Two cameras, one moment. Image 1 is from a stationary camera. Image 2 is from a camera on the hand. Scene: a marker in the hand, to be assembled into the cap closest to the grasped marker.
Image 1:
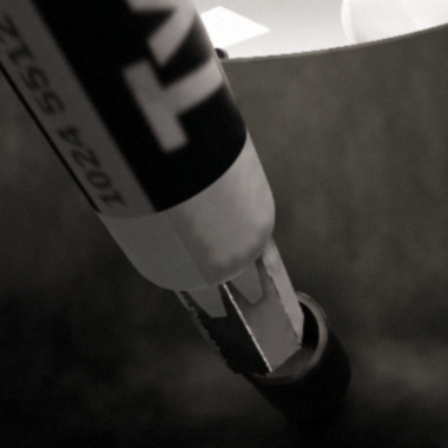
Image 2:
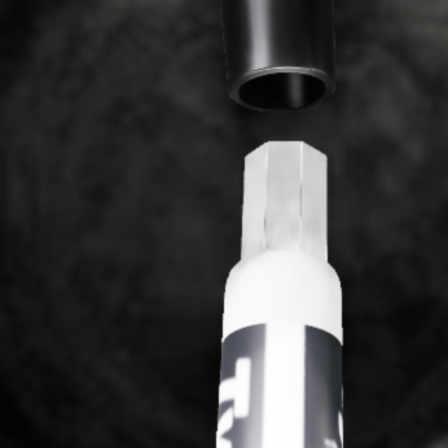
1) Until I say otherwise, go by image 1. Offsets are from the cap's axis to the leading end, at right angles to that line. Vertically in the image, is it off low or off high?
Low
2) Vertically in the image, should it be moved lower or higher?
Higher
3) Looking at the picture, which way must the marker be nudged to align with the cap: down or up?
Up
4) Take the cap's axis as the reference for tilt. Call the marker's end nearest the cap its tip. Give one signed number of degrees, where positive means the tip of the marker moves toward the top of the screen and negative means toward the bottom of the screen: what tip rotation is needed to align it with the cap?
16.4
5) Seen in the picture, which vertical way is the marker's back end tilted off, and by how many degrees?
Up, 16.4°
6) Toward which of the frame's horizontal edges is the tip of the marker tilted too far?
Toward the bottom edge
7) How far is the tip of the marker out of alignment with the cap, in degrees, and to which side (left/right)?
2.4 degrees, right
